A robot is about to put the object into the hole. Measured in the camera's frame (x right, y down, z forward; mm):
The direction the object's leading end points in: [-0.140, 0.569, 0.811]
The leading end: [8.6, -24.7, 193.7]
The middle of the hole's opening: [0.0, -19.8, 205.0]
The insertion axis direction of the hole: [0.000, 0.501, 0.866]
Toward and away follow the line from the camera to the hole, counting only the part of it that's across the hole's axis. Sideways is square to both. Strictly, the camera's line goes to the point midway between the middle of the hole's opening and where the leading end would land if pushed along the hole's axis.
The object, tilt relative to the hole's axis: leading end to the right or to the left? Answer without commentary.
Left

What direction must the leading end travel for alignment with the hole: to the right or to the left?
Left

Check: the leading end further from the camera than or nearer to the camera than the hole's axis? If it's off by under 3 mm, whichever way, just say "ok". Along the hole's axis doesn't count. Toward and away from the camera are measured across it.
ok

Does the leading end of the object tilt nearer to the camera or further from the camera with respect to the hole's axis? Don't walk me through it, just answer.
Nearer
